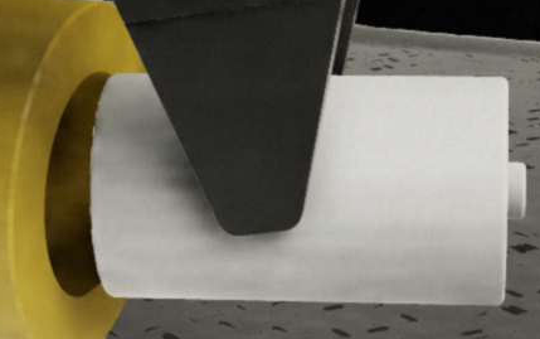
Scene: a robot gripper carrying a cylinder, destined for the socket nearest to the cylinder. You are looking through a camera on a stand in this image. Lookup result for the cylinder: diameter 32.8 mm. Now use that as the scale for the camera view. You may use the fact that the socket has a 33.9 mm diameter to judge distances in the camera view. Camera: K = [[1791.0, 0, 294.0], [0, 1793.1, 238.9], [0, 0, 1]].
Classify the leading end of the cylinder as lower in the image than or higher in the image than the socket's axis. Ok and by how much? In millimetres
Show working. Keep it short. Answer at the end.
Leading end at [109, 185], socket at [91, 184]
Gap along the axis ≈ 4.0 mm
Pushed straight in, it lands at [84, 182]
Its miss has a component of 1.7 px up in the image
Scale that way ≈ 6.69 px/mm
Offset = 1.7 / 6.69 = 0.3 mm
So: 0.3 mm higher

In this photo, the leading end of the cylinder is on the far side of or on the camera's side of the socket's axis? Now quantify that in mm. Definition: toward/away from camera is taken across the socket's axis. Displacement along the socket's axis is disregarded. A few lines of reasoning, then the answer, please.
Leading end at [109, 185], socket at [91, 184]
Gap along the axis ≈ 4.0 mm
Pushed straight in, it lands at [84, 182]
Its miss has a component of 7.5 px towards the camera
Scale that way ≈ 2.57 px/mm
Offset = 7.5 / 2.57 = 2.9 mm
So: 2.9 mm to the camera's side

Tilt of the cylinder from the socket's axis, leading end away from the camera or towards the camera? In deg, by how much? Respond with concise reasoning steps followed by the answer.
If it were straight, the cylinder would be seen about 68° from end-on
It's seen about 78° from end-on
Its back end leans 78 - 68 = 10° away from the camera, so its leading end points towards the camera
So: 10° towards

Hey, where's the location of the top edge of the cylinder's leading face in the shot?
[111, 73]

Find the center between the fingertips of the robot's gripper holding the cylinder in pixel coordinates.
[284, 198]

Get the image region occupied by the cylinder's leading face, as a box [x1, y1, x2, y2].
[85, 73, 130, 296]

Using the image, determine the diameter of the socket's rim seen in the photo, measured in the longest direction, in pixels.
227

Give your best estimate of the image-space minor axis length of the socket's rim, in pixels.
86

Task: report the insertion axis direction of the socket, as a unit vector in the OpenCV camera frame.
[-0.95, -0.12, 0.27]
